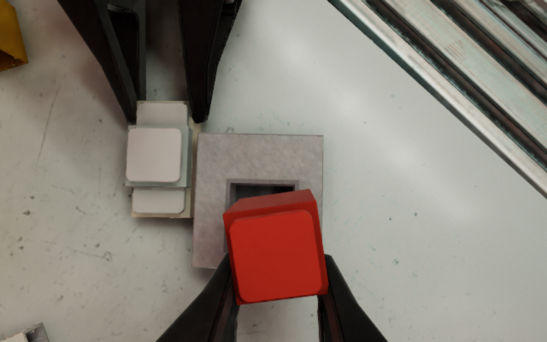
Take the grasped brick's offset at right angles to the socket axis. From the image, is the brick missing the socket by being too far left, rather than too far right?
No
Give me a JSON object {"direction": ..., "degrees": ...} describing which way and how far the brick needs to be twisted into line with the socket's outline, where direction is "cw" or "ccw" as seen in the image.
{"direction": "cw", "degrees": 10}
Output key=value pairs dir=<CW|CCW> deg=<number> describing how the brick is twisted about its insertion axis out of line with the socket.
dir=CCW deg=10
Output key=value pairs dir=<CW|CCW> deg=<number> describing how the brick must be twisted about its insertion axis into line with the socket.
dir=CW deg=10
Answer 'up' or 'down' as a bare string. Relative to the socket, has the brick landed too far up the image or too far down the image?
down
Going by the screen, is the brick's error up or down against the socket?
The error is down on the screen.
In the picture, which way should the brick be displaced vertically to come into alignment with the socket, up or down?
Up
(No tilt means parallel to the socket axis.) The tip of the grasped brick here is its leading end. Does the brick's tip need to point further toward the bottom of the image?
Yes
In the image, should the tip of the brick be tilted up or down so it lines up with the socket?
down
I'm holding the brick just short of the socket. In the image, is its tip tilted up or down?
Up
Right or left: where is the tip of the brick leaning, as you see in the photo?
right
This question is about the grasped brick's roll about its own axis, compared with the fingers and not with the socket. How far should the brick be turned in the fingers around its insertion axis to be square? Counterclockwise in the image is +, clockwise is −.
-10°
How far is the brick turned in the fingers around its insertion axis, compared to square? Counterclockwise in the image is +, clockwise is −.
10°
